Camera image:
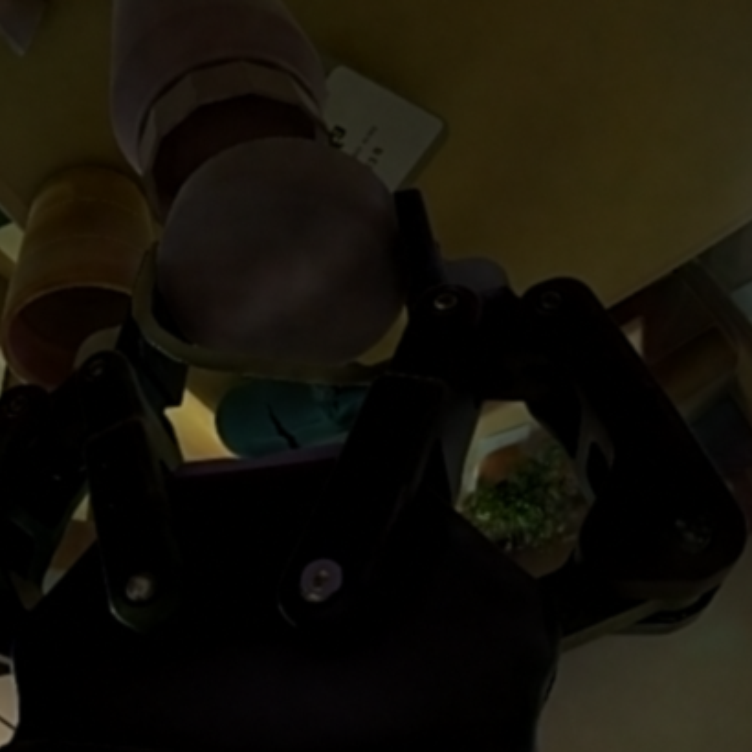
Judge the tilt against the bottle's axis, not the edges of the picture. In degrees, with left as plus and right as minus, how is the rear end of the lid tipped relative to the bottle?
+13°

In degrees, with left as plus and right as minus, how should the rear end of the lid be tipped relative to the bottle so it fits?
-13°

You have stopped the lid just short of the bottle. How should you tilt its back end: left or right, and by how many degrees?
Right, 13°

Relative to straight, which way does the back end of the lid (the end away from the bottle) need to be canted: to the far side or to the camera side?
Far side

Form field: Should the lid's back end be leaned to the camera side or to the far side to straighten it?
The back end should be leaned 9° to the far side.

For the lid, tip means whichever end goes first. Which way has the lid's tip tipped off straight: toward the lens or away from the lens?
Away from the lens, by 9°.

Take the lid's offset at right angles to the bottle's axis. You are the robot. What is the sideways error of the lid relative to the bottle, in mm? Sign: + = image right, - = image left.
+5 mm

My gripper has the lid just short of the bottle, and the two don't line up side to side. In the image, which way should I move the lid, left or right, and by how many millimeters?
Left, 5 mm

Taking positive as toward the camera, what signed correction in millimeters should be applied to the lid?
+9 mm

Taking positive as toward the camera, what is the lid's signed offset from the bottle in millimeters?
-9 mm

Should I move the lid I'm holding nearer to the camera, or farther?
I should move it nearer.
